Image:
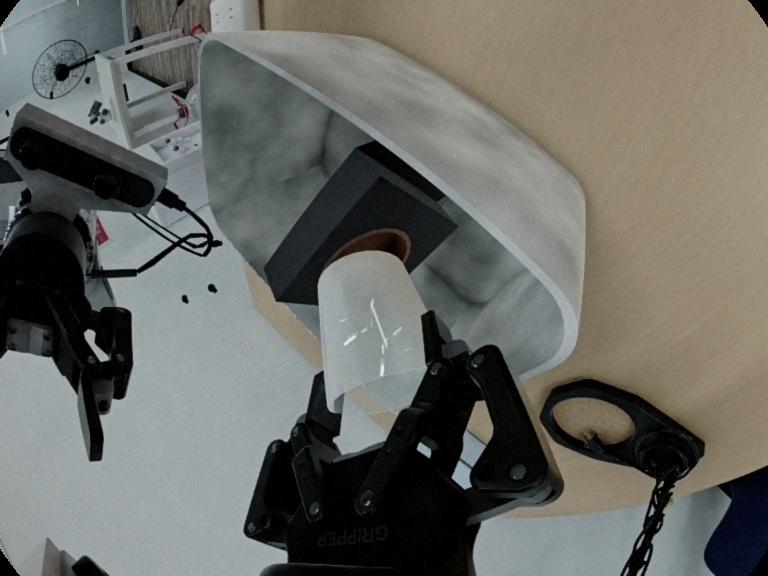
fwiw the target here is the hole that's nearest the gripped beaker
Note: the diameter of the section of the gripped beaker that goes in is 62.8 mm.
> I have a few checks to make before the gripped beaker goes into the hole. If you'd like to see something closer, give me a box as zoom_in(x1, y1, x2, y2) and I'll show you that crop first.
zoom_in(240, 200, 500, 460)
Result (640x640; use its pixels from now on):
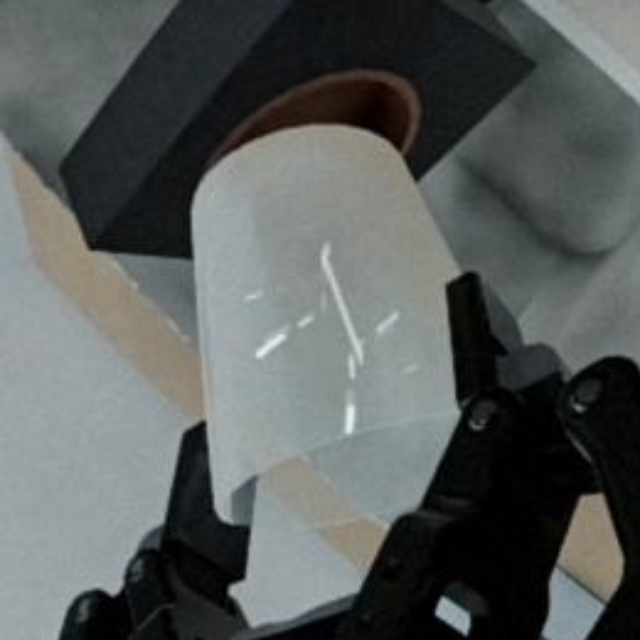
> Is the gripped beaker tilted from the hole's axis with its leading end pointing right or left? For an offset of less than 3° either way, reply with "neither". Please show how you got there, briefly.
Leading end at (300, 200)
50 mm back along its center line: (345, 362)
If it were straight, that would be at (390, 352)
The difference has a component of 43.1 px left
At about 4.09 px/mm, that's 43.1 / 4.09 = 10.5 mm
Its back end leans asin(10.5 / 50) = 12° that way, so its leading end points right
So: right
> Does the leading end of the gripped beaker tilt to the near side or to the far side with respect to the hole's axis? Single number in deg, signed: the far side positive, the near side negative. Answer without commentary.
8
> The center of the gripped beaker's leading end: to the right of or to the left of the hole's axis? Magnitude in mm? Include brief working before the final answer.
Leading end at (300, 200), hole at (312, 164)
Gap along the axis ≈ 9.2 mm
Pushed straight in, it lands at (286, 175)
Its miss has a component of 28.5 px left
Scale that way ≈ 3.57 px/mm
Offset = 28.5 / 3.57 = 8.0 mm
So: left, 8.0 mm
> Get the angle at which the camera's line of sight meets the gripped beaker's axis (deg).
54°
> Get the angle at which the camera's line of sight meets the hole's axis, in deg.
59°
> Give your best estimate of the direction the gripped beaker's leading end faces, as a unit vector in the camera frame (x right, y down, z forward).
[-0.25, -0.79, 0.56]
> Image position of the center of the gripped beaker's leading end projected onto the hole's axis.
(327, 188)
